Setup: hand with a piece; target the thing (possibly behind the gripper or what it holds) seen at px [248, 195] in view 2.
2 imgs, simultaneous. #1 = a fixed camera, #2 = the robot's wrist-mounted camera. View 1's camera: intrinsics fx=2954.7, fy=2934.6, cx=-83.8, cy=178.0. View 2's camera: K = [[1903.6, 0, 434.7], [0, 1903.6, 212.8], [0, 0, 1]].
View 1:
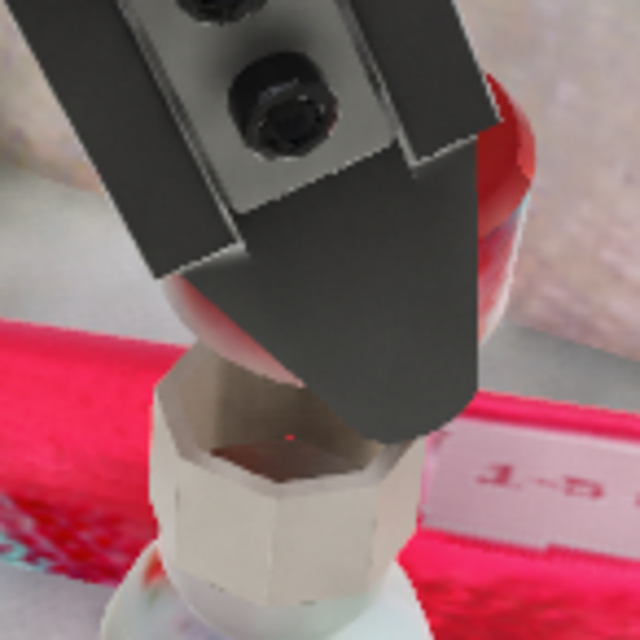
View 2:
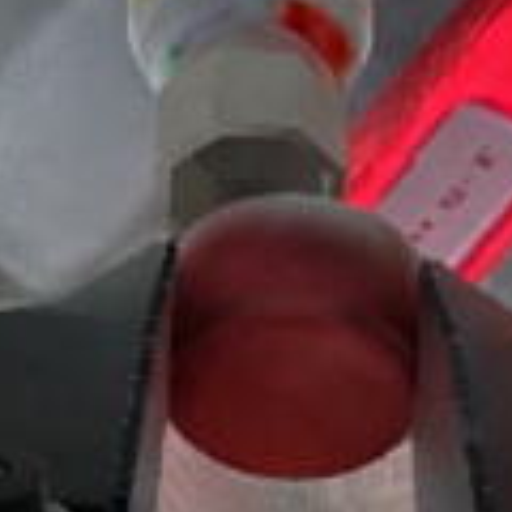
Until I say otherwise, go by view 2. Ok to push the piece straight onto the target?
No. Swing the piece's tail end 4.4 degrees to the right, pivoting on its leading end. Shift the piece 4.3 mm to the left and 4.0 mm toward the viewer. Then push it straight on.
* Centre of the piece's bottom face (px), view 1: [330, 270]
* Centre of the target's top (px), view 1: [288, 405]
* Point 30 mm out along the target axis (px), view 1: [320, 33]
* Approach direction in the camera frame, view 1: [0.02, 0.78, 0.62]
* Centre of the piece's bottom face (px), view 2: [298, 286]
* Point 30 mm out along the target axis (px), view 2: [247, 464]
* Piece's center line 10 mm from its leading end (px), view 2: [291, 372]
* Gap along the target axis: 7.2 mm
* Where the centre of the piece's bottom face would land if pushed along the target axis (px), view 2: [297, 228]
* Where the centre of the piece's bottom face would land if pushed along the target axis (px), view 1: [322, 352]
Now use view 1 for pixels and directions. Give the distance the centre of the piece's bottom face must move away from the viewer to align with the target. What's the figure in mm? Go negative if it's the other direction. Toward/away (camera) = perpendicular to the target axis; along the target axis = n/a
-5.5
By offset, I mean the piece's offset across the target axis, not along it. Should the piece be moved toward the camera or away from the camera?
toward the camera
